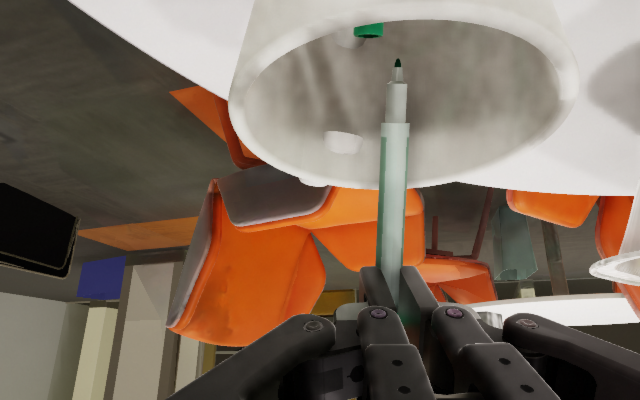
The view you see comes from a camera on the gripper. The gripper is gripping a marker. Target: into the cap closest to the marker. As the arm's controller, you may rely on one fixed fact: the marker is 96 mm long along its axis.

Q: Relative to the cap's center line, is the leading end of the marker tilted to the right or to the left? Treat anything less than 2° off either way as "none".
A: none

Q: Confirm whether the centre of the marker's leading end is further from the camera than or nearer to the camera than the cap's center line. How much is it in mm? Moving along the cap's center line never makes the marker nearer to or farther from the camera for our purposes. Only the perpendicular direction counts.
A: Nearer, 2 mm

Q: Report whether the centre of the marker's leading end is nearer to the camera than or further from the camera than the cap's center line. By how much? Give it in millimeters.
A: Nearer, 2 mm

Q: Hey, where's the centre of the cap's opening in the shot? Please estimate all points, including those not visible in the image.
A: [368, 36]

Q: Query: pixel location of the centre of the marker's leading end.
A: [398, 58]

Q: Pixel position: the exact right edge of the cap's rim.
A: [378, 36]

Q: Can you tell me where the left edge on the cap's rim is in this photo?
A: [357, 36]

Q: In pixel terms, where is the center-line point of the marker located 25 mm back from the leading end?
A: [394, 132]

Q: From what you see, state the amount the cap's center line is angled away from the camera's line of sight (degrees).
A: 81.5°

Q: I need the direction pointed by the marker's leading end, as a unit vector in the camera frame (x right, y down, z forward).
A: [0.01, -0.98, -0.21]

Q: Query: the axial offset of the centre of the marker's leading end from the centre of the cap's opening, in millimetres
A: 7 mm

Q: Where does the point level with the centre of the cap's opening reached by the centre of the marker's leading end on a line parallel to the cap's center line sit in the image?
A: [399, 35]
